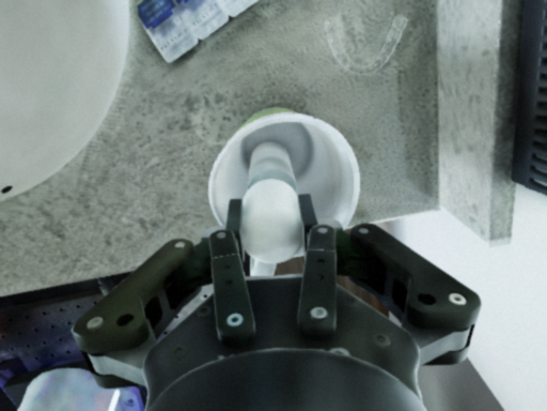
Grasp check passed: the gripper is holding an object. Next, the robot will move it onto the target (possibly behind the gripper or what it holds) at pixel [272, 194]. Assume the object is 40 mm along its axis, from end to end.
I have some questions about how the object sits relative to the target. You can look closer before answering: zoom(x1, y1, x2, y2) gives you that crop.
zoom(210, 160, 320, 270)
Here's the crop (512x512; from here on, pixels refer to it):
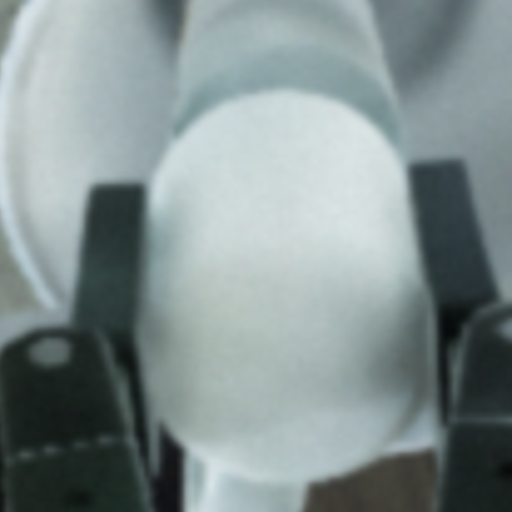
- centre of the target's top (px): (290, 162)
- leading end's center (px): (279, 209)
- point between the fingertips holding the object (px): (283, 238)
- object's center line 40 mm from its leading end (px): (291, 367)
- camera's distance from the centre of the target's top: 23.1 cm
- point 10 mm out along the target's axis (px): (292, 189)
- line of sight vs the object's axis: 26°
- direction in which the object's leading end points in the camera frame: [-0.04, -0.45, 0.89]
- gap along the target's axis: 17.8 mm
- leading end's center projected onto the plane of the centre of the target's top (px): (275, 160)
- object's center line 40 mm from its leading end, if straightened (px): (289, 349)

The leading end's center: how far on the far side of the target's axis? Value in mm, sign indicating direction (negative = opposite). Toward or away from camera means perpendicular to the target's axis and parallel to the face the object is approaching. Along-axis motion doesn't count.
-0.5

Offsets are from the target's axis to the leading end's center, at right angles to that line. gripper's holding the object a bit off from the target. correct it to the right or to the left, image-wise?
to the right

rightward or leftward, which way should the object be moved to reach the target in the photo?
rightward

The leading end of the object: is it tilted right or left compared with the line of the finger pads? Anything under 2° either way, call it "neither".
neither

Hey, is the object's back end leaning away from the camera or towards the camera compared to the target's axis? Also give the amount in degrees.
away, 3°
